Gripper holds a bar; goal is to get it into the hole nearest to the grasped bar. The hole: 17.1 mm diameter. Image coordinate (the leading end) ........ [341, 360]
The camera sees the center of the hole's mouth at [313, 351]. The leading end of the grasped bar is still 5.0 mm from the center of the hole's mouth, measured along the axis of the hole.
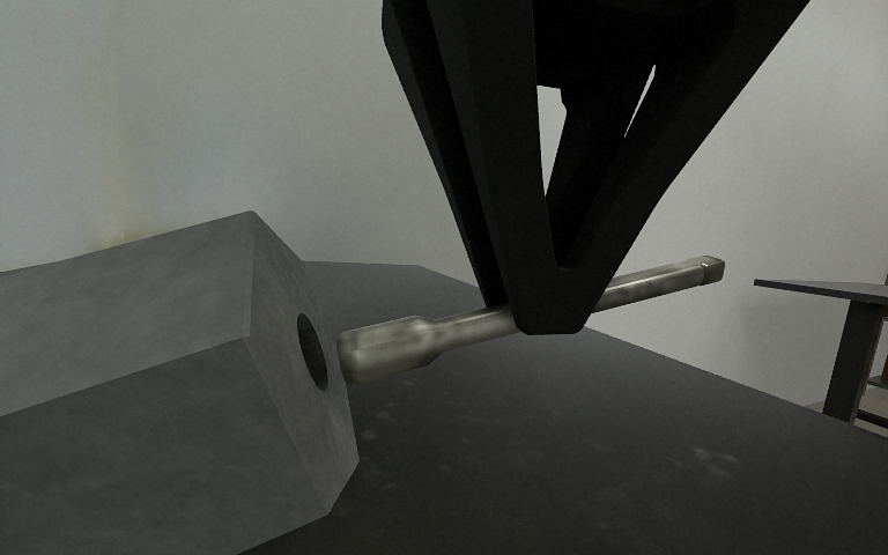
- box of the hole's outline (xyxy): [297, 312, 328, 391]
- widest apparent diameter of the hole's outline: 82 px
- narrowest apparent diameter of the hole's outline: 20 px
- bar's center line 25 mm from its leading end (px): [455, 331]
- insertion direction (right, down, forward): [-0.93, 0.31, -0.18]
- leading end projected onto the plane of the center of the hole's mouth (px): [317, 368]
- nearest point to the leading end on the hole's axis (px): [337, 343]
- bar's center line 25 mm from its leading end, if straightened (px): [453, 320]
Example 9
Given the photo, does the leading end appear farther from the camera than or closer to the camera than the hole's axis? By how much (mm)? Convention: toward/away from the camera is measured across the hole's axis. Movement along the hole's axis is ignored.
1.4 mm closer
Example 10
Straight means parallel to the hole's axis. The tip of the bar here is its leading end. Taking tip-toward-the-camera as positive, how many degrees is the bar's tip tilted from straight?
2.1 degrees
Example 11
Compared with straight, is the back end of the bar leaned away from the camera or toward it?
Away from the camera
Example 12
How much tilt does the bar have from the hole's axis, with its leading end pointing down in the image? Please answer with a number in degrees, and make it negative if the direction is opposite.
-5.9
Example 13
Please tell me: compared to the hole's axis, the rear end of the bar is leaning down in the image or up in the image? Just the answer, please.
down
